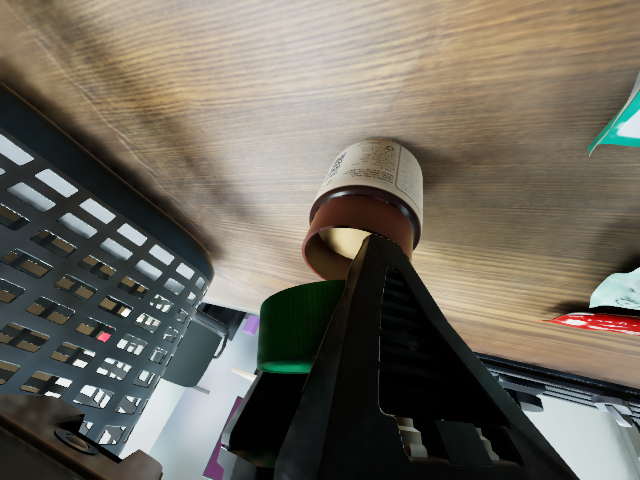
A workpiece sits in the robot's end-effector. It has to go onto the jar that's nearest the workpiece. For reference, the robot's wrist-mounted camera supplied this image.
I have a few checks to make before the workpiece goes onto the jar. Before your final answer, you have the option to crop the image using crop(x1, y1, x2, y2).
crop(170, 160, 460, 450)
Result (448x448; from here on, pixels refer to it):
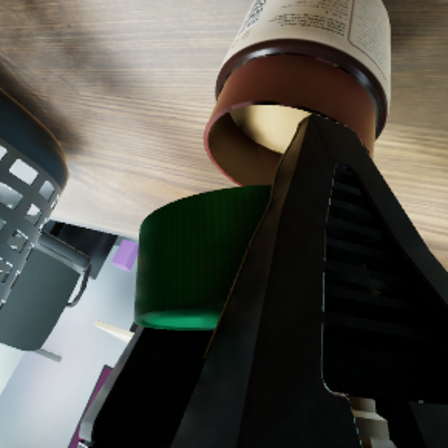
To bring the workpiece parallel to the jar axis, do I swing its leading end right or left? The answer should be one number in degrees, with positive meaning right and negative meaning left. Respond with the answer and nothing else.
20
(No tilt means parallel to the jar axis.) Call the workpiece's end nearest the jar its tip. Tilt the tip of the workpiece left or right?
Right
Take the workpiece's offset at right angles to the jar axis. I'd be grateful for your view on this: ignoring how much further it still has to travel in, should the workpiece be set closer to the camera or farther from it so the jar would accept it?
closer
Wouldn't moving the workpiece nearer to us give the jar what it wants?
Yes
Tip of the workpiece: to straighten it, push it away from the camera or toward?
Away
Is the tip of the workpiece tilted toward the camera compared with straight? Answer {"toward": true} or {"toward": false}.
{"toward": true}
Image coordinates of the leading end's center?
(250, 230)
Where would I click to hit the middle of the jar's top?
(282, 161)
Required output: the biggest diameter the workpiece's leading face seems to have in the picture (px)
223 px
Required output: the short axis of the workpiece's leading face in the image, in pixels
72 px
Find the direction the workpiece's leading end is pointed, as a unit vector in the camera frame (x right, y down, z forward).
[-0.06, -0.82, 0.57]
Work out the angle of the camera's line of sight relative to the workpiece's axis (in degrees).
72 degrees
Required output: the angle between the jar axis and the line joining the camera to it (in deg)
56 degrees
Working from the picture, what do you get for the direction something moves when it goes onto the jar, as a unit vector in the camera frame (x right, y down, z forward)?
[0.29, -0.74, 0.61]
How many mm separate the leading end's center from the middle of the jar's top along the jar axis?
26 mm
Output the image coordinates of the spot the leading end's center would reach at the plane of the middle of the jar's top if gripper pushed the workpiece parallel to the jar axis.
(269, 163)
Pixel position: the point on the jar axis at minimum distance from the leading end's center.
(264, 230)
